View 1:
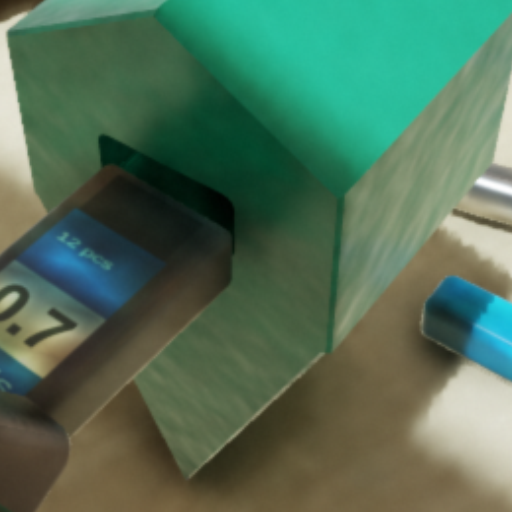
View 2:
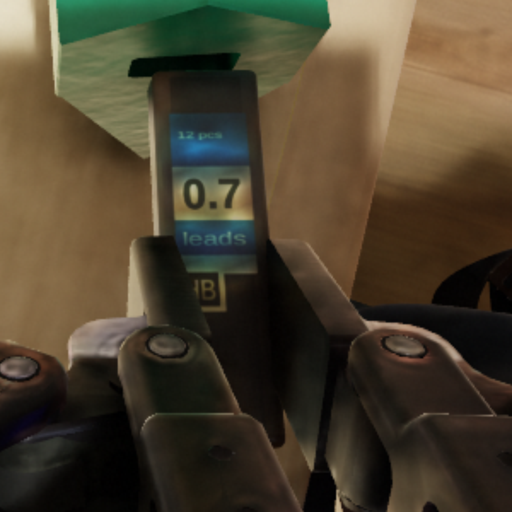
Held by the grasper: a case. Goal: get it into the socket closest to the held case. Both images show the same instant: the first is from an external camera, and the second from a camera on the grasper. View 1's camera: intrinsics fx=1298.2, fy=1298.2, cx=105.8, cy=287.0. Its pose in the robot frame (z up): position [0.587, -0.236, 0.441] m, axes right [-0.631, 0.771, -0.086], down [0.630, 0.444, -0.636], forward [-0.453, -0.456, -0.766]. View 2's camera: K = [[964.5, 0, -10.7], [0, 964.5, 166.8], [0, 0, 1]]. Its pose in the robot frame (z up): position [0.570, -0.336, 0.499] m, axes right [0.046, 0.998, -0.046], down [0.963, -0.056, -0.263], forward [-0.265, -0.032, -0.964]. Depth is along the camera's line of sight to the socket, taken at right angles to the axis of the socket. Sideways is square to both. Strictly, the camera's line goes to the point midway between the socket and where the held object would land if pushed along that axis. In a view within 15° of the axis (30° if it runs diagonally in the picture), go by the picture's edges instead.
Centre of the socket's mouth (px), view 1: [165, 195]
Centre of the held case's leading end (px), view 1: [172, 219]
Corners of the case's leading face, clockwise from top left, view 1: [109, 155], [237, 229], [237, 284], [114, 210]
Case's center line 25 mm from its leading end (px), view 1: [22, 354]
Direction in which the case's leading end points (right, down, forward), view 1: [0.67, -0.60, 0.44]
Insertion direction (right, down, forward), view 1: [0.63, -0.63, 0.45]
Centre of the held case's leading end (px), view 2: [200, 77]
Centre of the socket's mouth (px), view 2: [182, 65]
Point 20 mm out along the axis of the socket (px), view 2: [193, 169]
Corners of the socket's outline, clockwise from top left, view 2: [132, 58], [242, 51], [231, 72], [126, 78]
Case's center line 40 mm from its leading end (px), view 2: [214, 294]
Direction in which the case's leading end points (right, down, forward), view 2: [0.00, -0.96, 0.27]
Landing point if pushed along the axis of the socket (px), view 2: [199, 64]
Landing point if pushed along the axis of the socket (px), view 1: [186, 206]
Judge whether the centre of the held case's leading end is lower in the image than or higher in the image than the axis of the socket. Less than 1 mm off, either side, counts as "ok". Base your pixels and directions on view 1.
Lower
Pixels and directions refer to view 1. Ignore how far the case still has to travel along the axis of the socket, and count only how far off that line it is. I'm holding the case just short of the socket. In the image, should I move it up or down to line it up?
up
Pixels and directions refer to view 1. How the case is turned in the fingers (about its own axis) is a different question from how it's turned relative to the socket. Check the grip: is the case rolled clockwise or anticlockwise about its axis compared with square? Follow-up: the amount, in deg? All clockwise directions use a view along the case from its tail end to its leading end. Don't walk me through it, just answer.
0°
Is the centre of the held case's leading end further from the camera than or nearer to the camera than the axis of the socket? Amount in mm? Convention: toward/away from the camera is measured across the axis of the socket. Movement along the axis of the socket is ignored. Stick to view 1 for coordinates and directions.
Nearer, 1.5 mm
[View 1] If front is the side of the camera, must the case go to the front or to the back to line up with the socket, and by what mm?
To the back, 1.5 mm.
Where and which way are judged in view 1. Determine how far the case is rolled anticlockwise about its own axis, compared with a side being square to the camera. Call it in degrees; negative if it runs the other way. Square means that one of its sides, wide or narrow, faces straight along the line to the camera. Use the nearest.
+32
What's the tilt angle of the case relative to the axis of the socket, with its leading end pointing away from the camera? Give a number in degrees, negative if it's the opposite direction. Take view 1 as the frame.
-1
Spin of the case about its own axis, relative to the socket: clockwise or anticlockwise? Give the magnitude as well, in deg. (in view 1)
0°
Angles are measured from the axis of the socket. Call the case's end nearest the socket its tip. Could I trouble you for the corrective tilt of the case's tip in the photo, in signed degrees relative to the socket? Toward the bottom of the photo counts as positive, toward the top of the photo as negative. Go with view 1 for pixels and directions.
-3°
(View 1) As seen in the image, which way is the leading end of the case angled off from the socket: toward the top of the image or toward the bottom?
bottom
